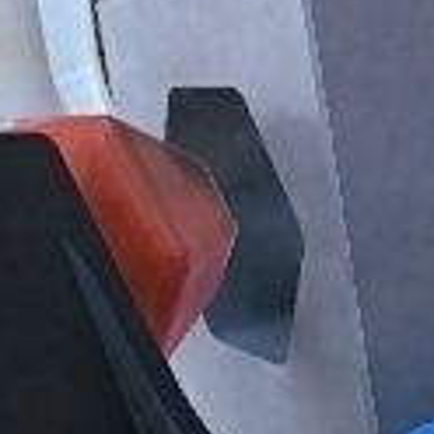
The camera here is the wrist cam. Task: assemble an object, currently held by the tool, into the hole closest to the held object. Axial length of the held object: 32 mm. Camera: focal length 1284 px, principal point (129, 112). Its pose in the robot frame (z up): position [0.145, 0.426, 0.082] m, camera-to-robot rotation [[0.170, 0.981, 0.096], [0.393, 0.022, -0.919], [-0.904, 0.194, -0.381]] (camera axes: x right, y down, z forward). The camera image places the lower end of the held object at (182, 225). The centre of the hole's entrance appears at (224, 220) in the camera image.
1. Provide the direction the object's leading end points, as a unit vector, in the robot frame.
[0.07, -0.34, -0.94]

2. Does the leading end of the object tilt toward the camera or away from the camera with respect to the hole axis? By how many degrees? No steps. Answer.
Away, 20.6°

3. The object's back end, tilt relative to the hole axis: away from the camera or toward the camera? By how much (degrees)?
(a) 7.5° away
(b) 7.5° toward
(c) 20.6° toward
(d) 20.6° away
c

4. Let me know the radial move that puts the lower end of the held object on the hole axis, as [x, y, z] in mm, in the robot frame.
[0.6, 0.4, 0.0]
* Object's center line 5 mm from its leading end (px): (147, 234)
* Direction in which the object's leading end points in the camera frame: [0.72, -0.12, 0.68]
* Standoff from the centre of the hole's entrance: 4.6 mm
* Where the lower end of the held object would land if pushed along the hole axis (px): (221, 214)
